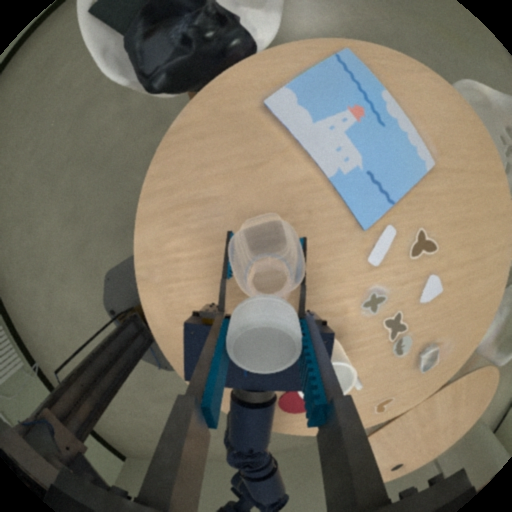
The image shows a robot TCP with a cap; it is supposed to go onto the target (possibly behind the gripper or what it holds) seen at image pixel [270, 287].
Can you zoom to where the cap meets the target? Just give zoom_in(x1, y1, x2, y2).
zoom_in(200, 270, 330, 400)
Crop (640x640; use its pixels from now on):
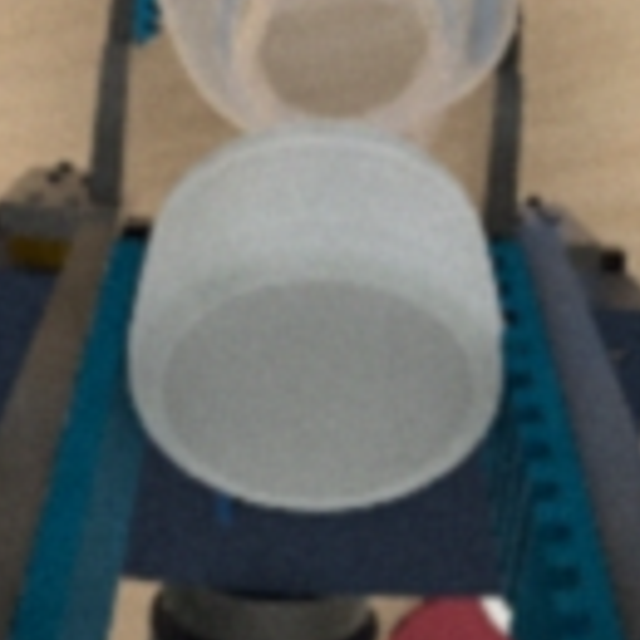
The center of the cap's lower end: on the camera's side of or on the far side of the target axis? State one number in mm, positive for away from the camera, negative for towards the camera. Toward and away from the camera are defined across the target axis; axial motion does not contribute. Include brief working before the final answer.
Leading end at (317, 250), target at (344, 85)
Gap along the axis ≈ 25.9 mm
Pushed straight on, it lands at (316, 143)
Its miss has a component of 57.4 px away from the camera
Scale that way ≈ 7.63 px/mm
Offset = 57.4 / 7.63 = 7.5 mm
=> 7.5
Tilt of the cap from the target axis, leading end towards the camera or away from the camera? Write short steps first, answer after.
If it were straight, the cap would be seen about 30° from end-on
It's seen about 36° from end-on
Its tail end leans 36 - 30 = 6° away from the camera, so its leading end points towards the camera
=> towards
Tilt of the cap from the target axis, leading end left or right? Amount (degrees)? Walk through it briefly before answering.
Leading end at (317, 250)
20 mm back along its center line: (317, 386)
If it were straight, that would be at (318, 368)
The difference has a component of 2.0 px left
At about 11.9 px/mm, that's 2.0 / 11.9 = 0.2 mm
Its tail end leans asin(0.2 / 20) = 1° that way, so its leading end points right
=> right, 1°
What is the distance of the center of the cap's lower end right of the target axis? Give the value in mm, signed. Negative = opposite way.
-3.7
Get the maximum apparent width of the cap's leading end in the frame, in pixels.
316 px
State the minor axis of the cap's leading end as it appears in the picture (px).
253 px
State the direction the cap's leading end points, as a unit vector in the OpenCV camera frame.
[0.03, -0.33, 0.94]
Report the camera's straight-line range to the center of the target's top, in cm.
13.1 cm
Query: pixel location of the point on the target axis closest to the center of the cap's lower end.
(352, 182)
